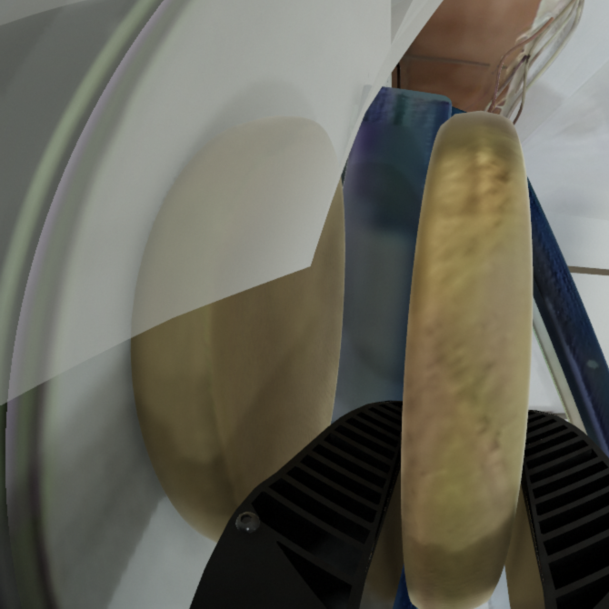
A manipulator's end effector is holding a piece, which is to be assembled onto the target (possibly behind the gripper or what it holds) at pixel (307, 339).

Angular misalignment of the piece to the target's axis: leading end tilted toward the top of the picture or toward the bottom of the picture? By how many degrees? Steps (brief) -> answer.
Leading end at (434, 362)
10 mm back along its center line: (467, 364)
If it were straight, that would be at (467, 364)
The difference has a component of 0.1 px toward the top of the picture
At about 3.26 px/mm, that's 0.1 / 3.26 = 0.0 mm
Its rear end leans asin(0.0 / 10) = 0° that way
So: 0 deg
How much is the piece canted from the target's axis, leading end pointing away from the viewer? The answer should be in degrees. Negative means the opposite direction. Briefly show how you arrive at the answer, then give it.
If it were straight, the piece would be seen about 93° from end-on
It's seen about 87° from end-on
Its rear end leans 93 - 87 = 6° toward the viewer, so its leading end points away from the viewer
So: 6
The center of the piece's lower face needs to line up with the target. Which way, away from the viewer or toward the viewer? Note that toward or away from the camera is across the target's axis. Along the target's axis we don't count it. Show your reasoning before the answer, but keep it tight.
Leading end at (434, 362), target at (307, 339)
Gap along the axis ≈ 44.0 mm
Pushed straight on, it lands at (293, 348)
Its miss has a component of 14.0 px toward the viewer
Scale that way ≈ 0.8 px/mm
Offset = 14.0 / 0.8 = 17.5 mm
So: Away
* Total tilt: 6 deg
